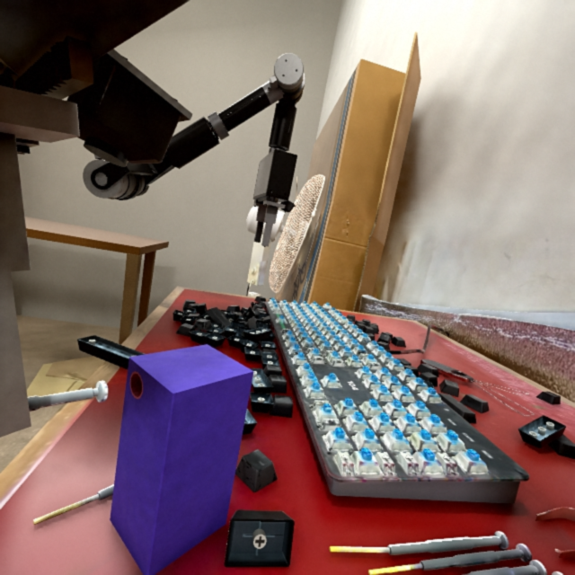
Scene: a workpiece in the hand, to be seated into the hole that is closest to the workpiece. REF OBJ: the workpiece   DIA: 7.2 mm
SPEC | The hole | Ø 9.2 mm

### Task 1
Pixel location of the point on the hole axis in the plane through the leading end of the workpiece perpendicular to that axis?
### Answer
(101, 393)

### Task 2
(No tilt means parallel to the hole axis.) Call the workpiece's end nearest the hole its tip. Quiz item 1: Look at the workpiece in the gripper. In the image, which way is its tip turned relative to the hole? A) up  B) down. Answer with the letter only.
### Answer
B

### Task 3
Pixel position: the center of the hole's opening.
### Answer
(136, 385)

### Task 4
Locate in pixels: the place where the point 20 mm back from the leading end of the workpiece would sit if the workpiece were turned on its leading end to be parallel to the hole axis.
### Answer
(35, 406)

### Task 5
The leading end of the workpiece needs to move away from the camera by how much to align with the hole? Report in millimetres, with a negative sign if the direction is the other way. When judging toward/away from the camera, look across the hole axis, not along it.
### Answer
3.4

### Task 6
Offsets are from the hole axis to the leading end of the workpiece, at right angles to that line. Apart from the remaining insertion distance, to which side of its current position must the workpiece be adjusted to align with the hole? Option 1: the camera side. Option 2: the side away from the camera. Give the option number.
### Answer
2

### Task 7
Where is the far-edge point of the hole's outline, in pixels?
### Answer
(130, 386)

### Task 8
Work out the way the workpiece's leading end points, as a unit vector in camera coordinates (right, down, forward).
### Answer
[0.66, 0.05, 0.75]

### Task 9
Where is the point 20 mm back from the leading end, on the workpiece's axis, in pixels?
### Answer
(35, 402)

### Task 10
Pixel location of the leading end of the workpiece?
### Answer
(105, 390)

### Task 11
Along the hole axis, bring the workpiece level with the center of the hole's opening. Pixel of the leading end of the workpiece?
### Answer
(140, 382)

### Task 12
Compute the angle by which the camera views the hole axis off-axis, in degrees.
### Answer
65°

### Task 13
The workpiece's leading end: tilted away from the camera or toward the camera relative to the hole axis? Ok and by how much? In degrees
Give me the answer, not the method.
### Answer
Toward, 1°
